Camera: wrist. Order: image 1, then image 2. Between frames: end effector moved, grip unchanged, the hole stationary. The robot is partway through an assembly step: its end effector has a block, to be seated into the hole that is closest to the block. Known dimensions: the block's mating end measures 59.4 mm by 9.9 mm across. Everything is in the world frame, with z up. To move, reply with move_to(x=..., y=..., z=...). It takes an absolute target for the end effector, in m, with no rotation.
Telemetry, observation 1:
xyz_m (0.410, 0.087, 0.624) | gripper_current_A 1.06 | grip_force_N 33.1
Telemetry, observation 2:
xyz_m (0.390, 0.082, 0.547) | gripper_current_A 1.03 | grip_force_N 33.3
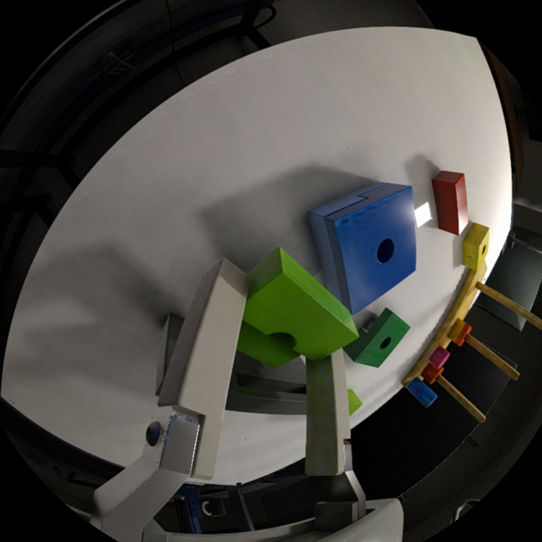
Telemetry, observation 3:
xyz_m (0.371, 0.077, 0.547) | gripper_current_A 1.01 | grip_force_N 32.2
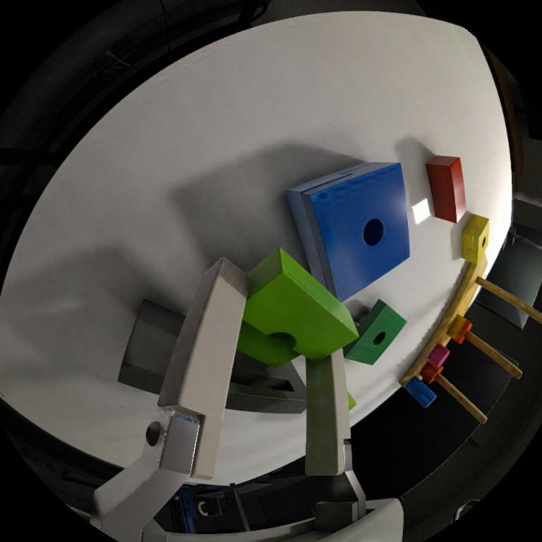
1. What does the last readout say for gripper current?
1.01 A
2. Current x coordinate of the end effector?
0.371
